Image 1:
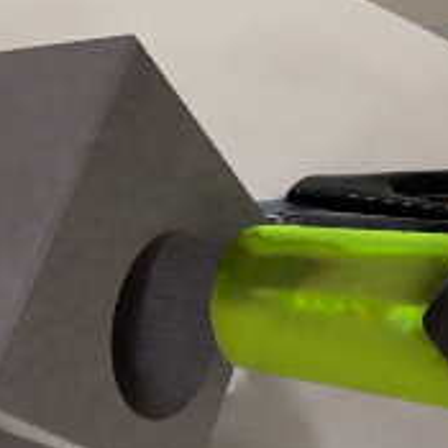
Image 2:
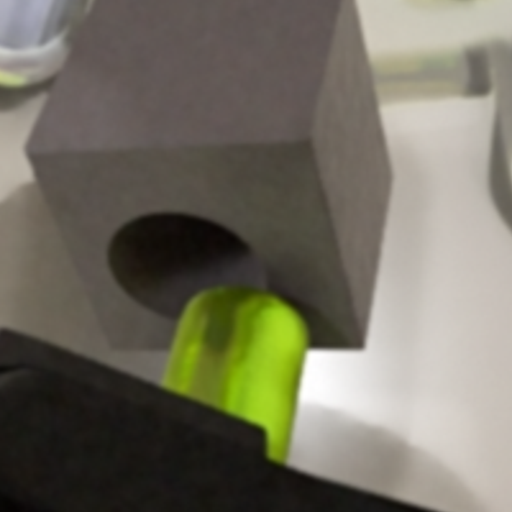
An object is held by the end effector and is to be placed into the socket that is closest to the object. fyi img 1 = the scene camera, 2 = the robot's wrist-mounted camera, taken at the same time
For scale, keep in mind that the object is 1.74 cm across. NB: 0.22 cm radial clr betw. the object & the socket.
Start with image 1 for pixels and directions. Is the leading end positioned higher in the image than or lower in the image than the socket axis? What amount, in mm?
Higher, 4.6 mm
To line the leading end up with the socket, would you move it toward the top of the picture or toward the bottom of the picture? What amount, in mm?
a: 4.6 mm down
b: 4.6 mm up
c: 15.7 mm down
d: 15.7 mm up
a
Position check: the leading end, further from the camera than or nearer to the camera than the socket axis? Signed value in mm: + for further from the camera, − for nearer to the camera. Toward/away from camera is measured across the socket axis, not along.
9.4
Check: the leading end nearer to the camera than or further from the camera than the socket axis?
Further
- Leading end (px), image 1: (243, 296)
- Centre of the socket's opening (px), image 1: (173, 325)
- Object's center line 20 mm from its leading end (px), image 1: (413, 317)
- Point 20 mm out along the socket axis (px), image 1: (345, 355)
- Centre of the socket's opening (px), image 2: (185, 270)
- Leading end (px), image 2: (246, 324)
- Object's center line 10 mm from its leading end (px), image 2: (232, 383)
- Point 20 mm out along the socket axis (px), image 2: (149, 389)
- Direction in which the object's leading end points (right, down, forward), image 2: [0.19, -0.65, 0.74]
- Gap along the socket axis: 3.2 mm
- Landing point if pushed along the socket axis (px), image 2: (251, 306)
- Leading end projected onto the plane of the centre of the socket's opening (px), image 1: (221, 293)
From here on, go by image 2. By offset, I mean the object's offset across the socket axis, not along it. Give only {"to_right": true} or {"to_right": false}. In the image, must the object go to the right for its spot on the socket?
{"to_right": false}
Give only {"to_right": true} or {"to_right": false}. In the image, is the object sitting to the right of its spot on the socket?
{"to_right": true}
